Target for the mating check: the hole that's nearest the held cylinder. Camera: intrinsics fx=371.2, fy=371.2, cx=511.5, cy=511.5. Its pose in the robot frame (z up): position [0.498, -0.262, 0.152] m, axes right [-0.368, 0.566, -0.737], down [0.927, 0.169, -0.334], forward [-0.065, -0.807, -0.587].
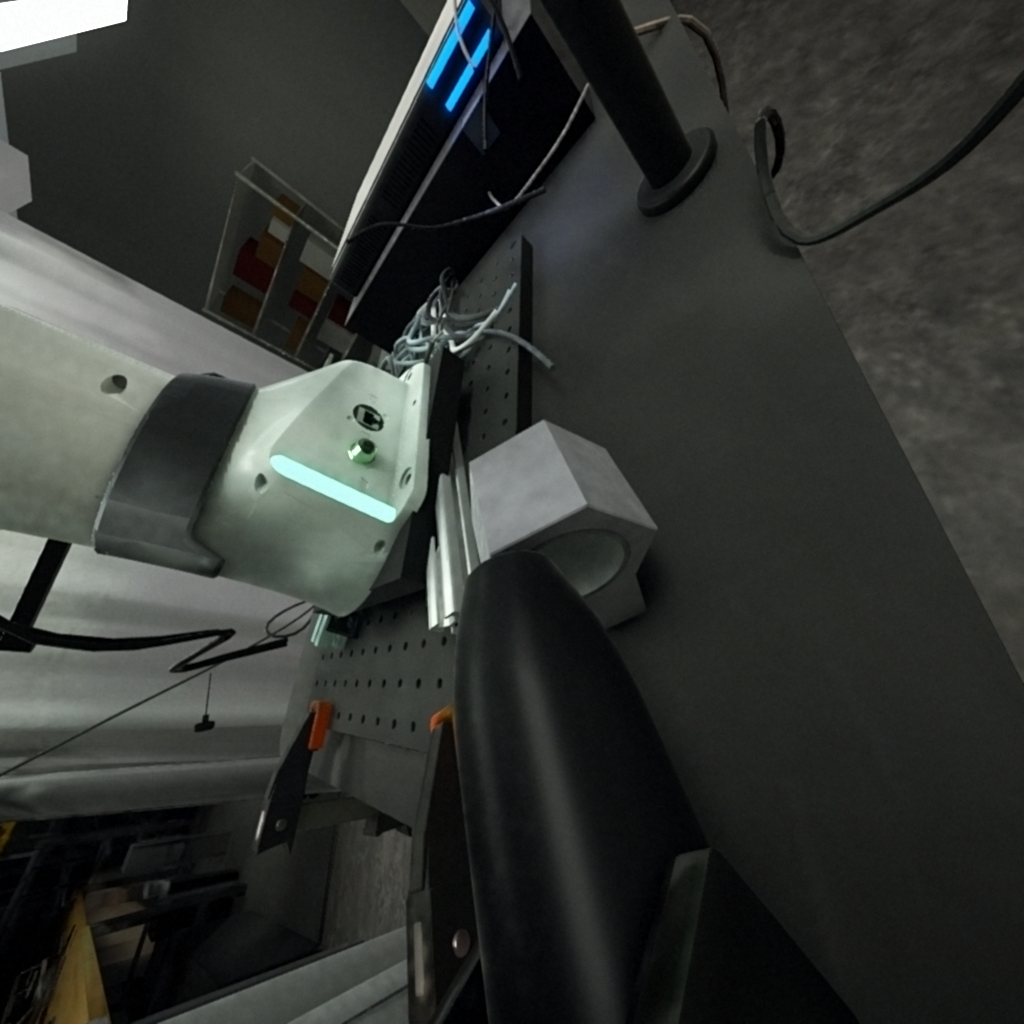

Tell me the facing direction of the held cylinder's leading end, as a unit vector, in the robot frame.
[-0.61, -0.79, 0.02]

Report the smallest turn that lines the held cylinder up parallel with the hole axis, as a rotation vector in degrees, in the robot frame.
[1, -1, 0]

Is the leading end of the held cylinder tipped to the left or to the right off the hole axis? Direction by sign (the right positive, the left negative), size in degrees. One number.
-1

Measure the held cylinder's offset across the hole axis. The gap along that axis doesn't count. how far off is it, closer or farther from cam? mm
closer, 26.5 mm

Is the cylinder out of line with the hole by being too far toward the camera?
Yes

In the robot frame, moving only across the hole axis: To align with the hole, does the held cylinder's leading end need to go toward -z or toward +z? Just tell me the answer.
-z

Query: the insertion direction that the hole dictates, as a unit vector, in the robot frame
[-0.62, -0.79, 0.00]

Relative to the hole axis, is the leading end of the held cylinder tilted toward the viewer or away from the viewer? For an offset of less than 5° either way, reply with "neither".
neither
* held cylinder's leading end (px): (509, 576)
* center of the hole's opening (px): (570, 571)
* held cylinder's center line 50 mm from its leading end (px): (573, 803)
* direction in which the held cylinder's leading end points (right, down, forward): [-0.24, -0.71, 0.66]
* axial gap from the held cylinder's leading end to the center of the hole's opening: 11.3 mm
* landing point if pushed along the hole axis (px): (500, 544)
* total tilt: 1°
